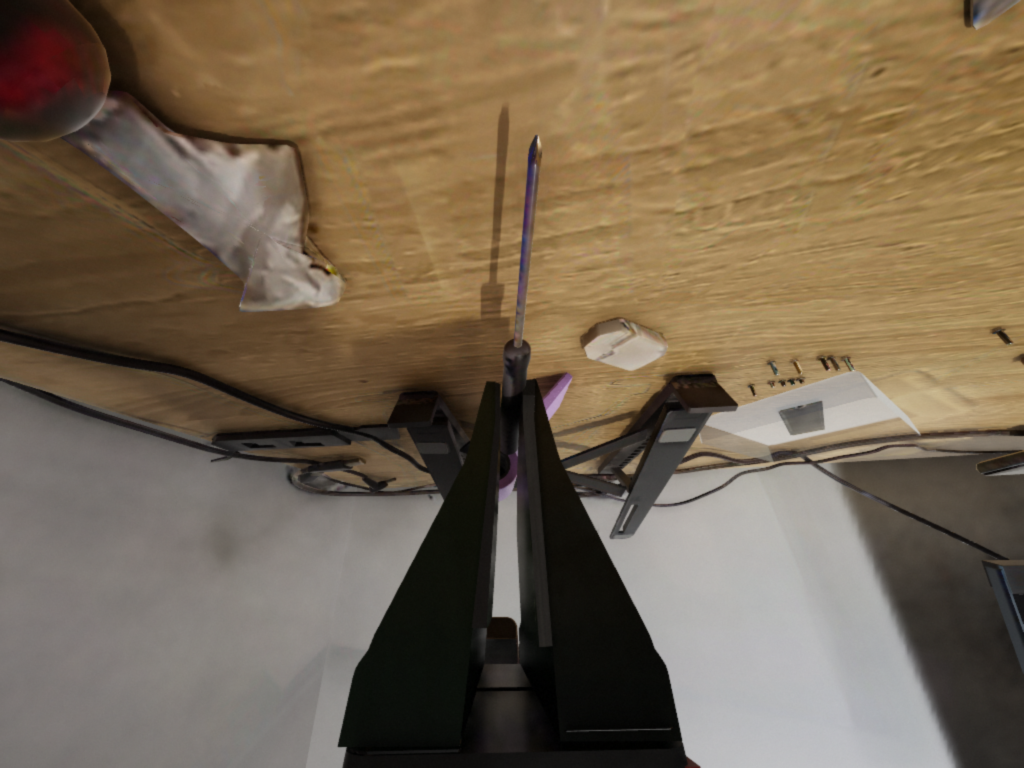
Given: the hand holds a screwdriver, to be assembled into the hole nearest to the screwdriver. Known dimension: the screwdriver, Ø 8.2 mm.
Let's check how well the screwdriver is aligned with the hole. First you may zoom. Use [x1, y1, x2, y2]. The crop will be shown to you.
[470, 380, 580, 490]
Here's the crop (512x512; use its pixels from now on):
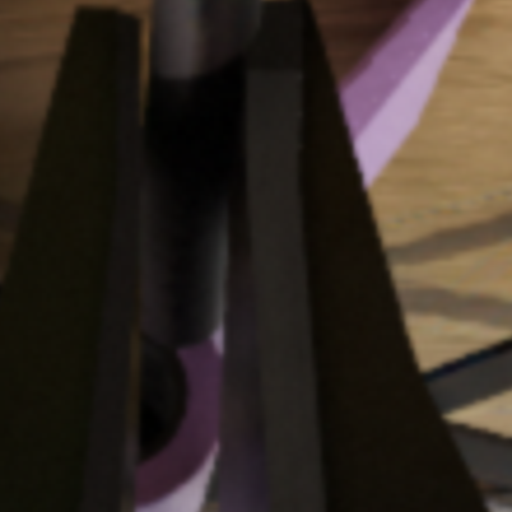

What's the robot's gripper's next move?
Tilt the screwdriver's tail end 12.3 deg toward the bottom of the picture, pivoting on its leading end. Move the screwdriver 5.8 mm left and 3.8 mm toward the bottom of the picture. Then slide it straight in.
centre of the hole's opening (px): [113, 391]
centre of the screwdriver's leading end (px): [178, 311]
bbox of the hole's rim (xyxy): [51, 331, 175, 455]
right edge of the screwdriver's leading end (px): [224, 312]
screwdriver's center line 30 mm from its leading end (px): [197, 113]
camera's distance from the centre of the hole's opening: 14.8 cm
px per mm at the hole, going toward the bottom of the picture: 10.4
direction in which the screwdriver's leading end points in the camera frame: [-0.06, 0.64, 0.77]
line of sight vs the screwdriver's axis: 28.6 deg
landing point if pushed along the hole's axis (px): [173, 354]
